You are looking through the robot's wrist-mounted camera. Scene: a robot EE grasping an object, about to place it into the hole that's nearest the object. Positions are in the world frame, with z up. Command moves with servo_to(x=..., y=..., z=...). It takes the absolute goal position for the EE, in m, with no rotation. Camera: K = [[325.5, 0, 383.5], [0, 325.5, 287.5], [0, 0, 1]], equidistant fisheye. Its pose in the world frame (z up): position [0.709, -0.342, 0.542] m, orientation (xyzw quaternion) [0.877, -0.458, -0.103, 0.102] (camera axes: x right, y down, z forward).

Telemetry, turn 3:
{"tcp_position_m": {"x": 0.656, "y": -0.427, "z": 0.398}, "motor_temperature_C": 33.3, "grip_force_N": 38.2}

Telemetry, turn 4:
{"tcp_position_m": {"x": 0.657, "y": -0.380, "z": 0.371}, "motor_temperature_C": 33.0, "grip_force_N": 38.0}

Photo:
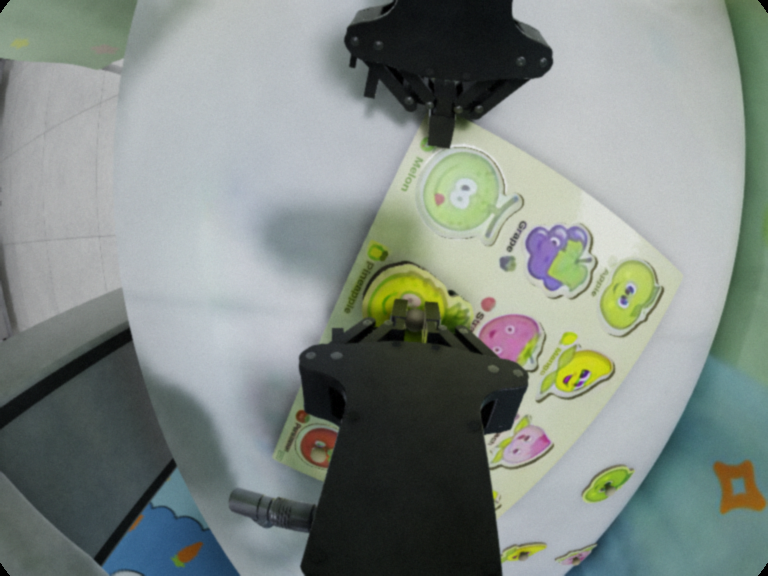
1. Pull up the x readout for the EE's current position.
0.657
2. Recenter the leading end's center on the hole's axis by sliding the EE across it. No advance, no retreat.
servo_to(x=0.654, y=-0.379, z=0.371)
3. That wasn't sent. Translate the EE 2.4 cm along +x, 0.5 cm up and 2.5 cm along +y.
servo_to(x=0.681, y=-0.355, z=0.376)
